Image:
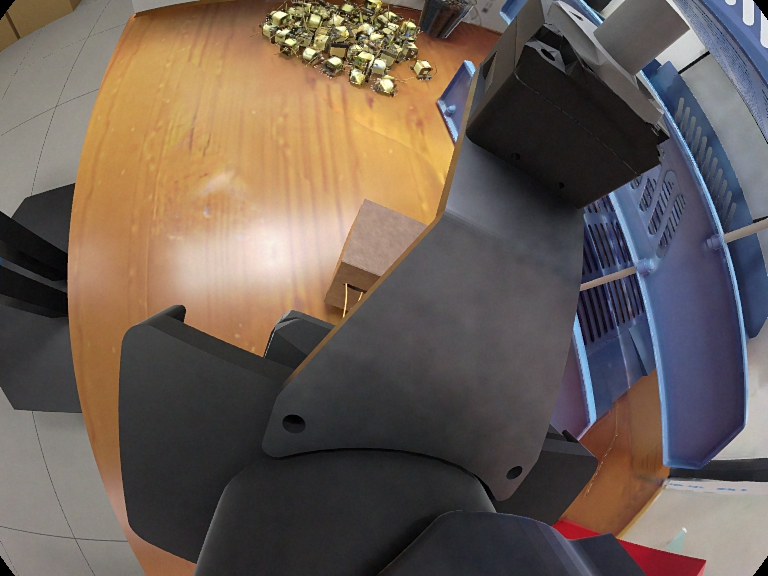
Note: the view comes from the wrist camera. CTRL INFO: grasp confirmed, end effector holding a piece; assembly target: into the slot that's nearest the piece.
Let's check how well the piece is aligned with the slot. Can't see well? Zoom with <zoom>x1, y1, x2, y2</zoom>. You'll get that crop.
<zoom>320, 230, 420, 330</zoom>
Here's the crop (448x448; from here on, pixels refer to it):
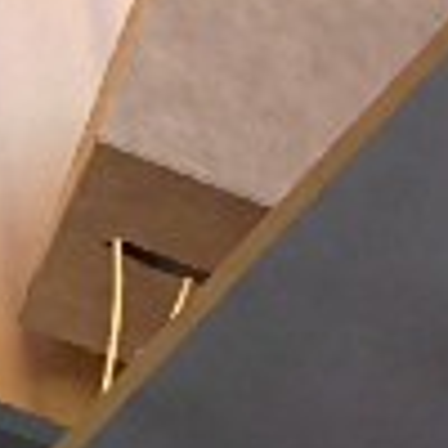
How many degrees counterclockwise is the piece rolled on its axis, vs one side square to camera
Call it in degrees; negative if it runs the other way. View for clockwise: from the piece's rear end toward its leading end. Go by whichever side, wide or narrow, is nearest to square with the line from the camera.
-23
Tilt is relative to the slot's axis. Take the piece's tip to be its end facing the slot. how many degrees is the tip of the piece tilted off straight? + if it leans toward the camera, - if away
-6°
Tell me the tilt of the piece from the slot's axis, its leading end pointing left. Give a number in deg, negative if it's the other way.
+1
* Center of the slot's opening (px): [198, 277]
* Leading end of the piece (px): [196, 283]
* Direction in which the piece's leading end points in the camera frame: [0.17, -0.78, 0.60]
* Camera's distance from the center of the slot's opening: 17.3 cm
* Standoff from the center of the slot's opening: 1.1 mm
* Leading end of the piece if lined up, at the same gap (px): [195, 284]
